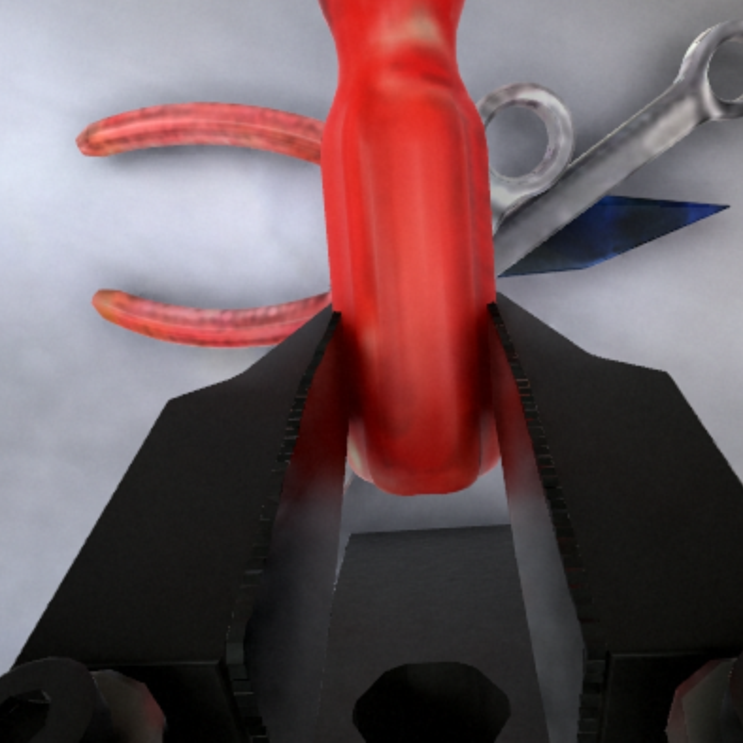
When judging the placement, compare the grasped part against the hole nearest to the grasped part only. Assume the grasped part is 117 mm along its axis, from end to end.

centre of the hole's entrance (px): [430, 708]
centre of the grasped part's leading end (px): [426, 482]
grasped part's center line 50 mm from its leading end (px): [400, 95]
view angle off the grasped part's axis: 71 deg
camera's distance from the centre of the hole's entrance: 10.4 cm
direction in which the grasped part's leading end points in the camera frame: [0.07, 0.99, 0.10]
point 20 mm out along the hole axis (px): [420, 572]
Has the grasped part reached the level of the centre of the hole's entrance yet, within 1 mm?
no
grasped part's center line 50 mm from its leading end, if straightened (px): [396, 96]
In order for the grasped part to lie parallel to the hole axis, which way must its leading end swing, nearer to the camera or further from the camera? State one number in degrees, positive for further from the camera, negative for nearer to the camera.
0
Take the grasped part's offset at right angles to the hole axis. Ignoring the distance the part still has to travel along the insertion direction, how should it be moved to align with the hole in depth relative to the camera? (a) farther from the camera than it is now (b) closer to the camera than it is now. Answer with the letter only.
a
